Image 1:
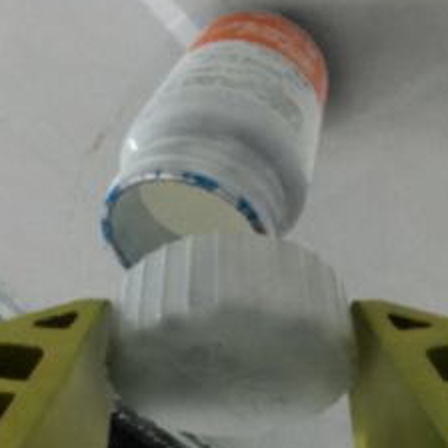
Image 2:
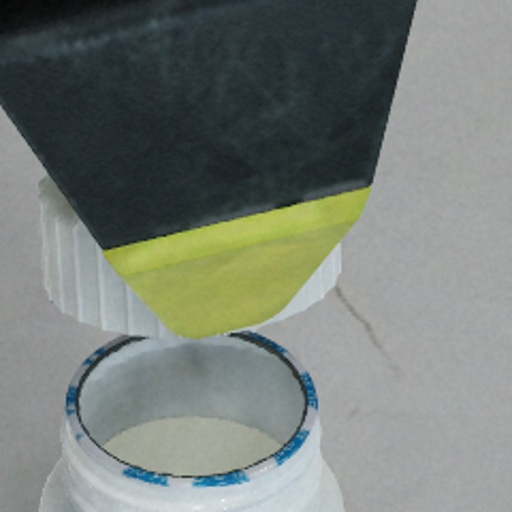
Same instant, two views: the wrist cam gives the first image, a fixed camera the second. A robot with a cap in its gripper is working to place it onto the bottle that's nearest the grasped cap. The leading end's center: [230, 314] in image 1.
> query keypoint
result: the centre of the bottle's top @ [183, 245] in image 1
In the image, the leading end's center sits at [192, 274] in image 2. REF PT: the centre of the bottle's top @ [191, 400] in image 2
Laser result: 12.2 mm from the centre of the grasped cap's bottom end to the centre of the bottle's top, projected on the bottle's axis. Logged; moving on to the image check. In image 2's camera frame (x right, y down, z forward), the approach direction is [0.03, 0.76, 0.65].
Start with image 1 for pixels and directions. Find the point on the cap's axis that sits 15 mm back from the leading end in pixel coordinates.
[232, 384]
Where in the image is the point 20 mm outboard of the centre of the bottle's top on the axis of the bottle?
[149, 322]
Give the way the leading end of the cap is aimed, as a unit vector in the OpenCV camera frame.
[0.00, -0.55, 0.84]
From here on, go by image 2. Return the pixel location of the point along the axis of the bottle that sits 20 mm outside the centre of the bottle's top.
[190, 290]
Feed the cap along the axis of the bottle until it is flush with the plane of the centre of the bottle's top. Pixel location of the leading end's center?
[192, 340]
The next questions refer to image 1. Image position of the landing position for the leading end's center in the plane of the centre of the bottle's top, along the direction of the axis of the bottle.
[245, 267]
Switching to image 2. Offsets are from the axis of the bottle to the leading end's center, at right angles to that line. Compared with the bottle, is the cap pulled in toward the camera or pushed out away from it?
Pushed out
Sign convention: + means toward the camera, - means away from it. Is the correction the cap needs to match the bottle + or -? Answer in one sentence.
The correction is +.
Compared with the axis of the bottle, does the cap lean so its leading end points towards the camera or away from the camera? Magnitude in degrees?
towards, 14°
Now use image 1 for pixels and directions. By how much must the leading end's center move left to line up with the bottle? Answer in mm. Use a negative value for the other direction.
12.9
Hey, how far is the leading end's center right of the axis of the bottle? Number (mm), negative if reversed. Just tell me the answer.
12.9
